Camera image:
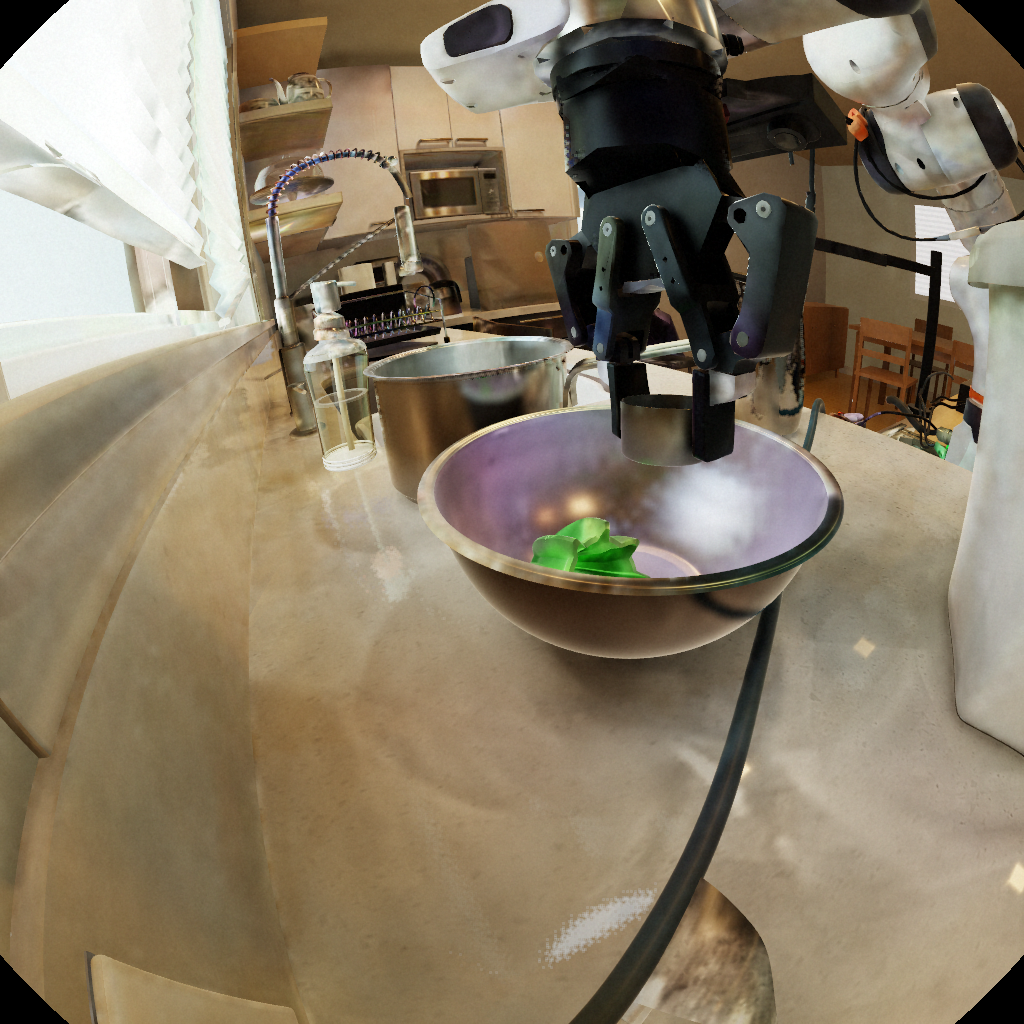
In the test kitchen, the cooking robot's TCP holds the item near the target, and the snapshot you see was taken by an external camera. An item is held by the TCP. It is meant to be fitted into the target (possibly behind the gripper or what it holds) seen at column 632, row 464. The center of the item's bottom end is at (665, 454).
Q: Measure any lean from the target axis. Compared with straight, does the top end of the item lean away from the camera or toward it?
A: away

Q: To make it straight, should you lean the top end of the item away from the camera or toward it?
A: toward

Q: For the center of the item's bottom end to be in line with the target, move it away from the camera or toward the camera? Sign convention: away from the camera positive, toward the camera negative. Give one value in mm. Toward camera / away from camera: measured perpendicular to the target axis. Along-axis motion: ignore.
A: +0.6
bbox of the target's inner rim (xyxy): [435, 407, 827, 583]
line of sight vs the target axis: 66°
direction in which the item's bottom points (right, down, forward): [0.07, 0.92, 0.38]
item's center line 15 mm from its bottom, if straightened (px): (666, 424)
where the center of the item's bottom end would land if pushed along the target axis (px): (664, 465)
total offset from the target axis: 15.3 mm
